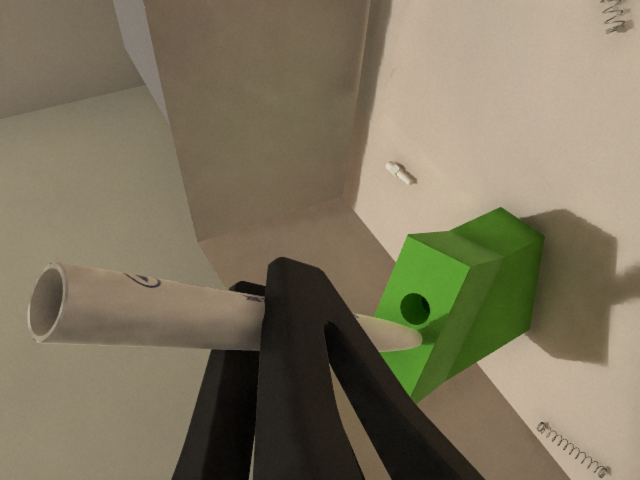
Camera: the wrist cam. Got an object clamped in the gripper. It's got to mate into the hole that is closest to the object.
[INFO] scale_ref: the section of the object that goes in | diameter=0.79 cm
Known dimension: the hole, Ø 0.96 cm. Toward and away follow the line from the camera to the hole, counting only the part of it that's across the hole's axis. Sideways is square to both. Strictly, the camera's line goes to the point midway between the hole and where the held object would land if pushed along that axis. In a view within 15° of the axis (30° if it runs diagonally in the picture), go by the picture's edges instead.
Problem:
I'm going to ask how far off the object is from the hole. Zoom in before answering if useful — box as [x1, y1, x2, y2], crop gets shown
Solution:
[320, 270, 490, 440]
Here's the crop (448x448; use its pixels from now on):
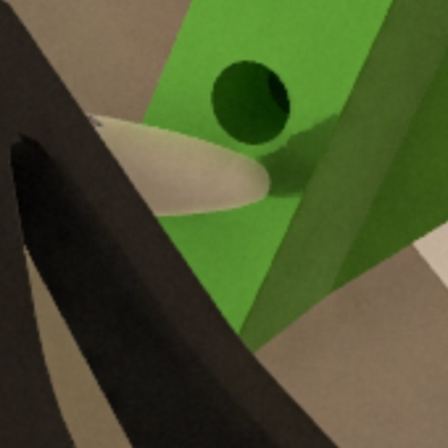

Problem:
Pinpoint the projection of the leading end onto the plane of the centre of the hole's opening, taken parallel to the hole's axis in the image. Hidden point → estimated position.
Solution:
[258, 178]

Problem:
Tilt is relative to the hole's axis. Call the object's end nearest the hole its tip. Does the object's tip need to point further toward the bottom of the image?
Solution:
No

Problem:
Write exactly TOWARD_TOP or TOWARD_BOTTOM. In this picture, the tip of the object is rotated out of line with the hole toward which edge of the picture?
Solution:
TOWARD_BOTTOM

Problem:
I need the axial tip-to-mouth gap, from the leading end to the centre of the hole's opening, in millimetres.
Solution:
2 mm

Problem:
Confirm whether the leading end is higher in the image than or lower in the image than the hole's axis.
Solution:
Lower

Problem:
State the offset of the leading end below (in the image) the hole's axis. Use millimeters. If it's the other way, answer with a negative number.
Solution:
+8

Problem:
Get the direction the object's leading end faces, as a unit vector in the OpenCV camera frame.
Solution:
[0.60, 0.21, 0.77]

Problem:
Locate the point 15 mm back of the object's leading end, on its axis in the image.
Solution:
[189, 175]

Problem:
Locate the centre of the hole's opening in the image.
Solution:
[249, 102]

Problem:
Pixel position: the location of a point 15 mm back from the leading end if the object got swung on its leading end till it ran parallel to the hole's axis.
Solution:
[192, 213]

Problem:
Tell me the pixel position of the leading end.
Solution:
[252, 181]

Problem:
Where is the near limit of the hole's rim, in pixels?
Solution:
[285, 86]

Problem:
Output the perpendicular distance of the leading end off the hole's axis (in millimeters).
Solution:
9 mm
